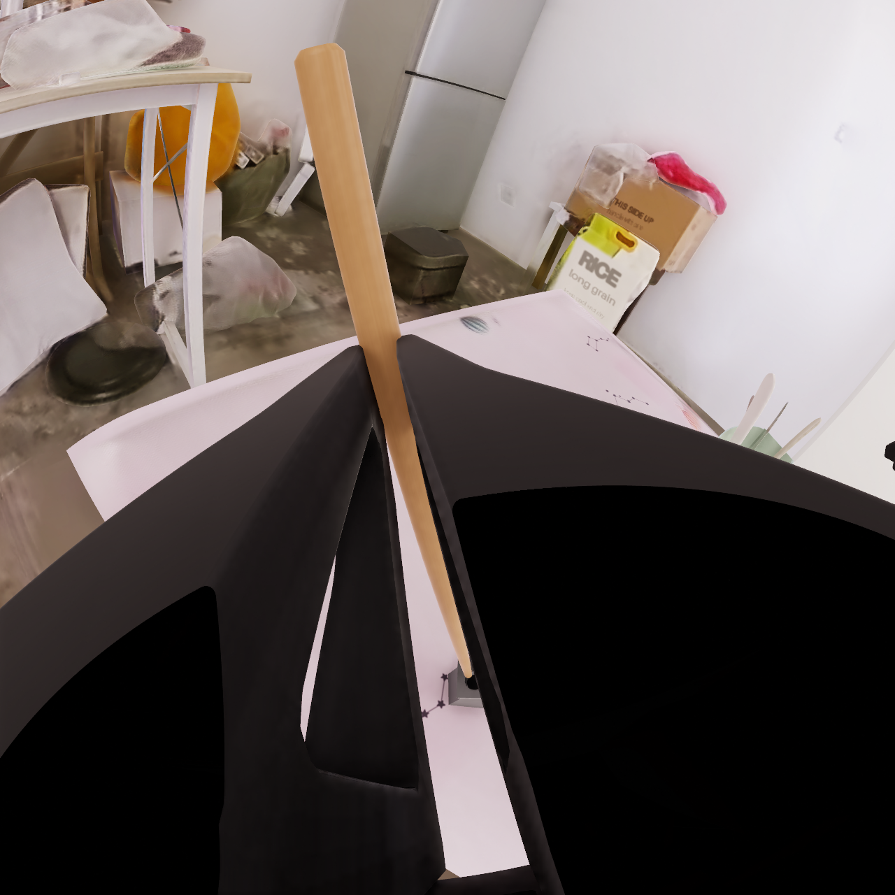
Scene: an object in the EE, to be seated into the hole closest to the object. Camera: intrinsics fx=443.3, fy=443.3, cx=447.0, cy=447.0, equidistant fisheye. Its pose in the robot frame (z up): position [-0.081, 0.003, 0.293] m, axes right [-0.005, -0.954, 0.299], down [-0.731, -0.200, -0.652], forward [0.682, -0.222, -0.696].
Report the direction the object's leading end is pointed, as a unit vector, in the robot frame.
[0.00, -0.40, -0.92]

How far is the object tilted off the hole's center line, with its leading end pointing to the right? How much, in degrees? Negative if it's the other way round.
1

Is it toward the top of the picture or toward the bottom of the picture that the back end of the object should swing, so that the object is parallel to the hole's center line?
down

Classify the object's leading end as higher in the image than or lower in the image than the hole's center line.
higher

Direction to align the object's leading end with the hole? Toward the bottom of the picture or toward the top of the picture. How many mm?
3.0 mm down

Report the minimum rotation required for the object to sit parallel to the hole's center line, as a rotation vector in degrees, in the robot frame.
[1, -9, 4]
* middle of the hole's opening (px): (474, 680)
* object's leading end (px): (468, 675)
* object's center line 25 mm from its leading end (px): (465, 663)
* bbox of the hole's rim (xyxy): [464, 671, 484, 689]
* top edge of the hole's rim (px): (474, 671)
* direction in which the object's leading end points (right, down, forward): [0.11, 0.68, 0.73]
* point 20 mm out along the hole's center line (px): (473, 678)
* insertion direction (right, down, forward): [0.09, 0.54, 0.83]

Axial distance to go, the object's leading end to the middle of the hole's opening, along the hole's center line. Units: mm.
Can't tell exactly from nearly end-on: probably 0 to 19 mm. A side view would help.
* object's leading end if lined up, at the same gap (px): (474, 680)
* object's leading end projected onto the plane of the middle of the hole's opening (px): (468, 675)
